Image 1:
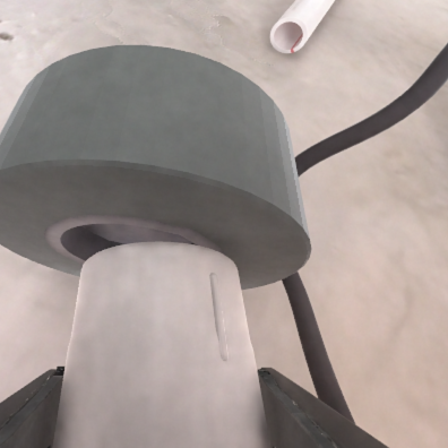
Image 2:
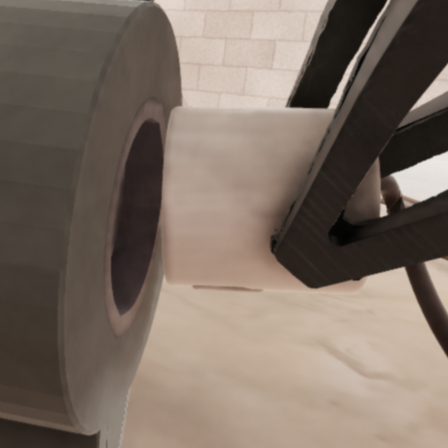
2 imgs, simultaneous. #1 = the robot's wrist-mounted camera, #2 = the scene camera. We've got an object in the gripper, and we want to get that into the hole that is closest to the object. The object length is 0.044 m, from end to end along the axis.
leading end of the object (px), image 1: [158, 272]
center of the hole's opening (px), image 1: [134, 254]
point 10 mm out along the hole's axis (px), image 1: [128, 290]
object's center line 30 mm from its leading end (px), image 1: [160, 413]
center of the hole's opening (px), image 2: [140, 214]
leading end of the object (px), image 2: [170, 195]
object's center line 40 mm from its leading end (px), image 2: [343, 201]
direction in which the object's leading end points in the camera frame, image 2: [-1.00, -0.03, 0.06]
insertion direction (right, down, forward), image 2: [-0.98, -0.13, 0.15]
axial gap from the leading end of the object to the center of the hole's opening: 5 mm
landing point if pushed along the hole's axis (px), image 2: [150, 192]
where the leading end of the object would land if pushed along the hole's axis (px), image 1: [160, 254]

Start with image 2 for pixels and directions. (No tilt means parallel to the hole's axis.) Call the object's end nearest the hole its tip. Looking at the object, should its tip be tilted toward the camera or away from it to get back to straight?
away

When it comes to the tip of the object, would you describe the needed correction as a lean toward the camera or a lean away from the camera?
Away

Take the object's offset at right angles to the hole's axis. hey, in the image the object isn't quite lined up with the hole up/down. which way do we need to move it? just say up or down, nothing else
down

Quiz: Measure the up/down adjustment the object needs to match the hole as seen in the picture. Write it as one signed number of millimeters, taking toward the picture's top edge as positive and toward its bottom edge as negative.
-5 mm

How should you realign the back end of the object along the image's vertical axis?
Tilt it down

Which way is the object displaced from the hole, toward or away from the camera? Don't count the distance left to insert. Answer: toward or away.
away

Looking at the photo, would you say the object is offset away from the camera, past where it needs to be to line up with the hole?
Yes

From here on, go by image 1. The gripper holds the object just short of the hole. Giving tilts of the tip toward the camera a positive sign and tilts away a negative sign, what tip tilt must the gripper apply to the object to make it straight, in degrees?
+5°

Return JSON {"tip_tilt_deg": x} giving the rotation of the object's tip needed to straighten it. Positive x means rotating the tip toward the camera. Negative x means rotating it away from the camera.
{"tip_tilt_deg": 5}
